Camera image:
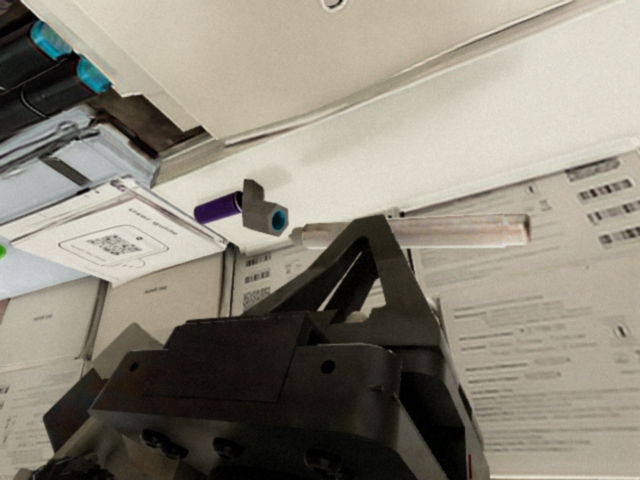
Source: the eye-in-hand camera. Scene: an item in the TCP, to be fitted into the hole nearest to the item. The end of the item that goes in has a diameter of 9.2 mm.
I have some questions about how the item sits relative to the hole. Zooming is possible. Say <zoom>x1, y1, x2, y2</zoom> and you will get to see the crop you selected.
<zoom>240, 150, 360, 270</zoom>
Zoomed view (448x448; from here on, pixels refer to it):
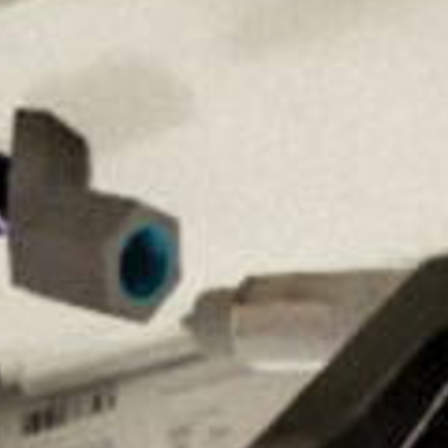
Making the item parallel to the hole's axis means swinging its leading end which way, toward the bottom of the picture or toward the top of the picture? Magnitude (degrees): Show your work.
Leading end at (181, 323)
20 mm back along its center line: (302, 319)
If it were straight, that would be at (301, 354)
The difference has a component of 33.7 px toward the top of the picture
At about 7.82 px/mm, that's 33.7 / 7.82 = 4.3 mm
Its rear end leans asin(4.3 / 20) = 12° that way, so its leading end points toward the bottom of the picture
Answer: up, 12°
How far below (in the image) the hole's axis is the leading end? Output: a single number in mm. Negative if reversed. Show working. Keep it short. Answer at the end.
Leading end at (181, 323), hole at (144, 263)
Gap along the axis ≈ 10.9 mm
Pushed straight in, it lands at (122, 308)
Its miss has a component of 48.5 px toward the bottom of the picture
Scale that way ≈ 7.07 px/mm
Offset = 48.5 / 7.07 = 6.9 mm
Answer: 6.9
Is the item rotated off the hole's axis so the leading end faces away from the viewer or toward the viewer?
away
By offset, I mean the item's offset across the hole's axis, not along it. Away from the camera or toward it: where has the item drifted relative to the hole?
Toward it
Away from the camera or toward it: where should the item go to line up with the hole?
Away from it
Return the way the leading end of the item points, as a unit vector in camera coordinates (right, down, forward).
[-0.82, 0.02, 0.57]
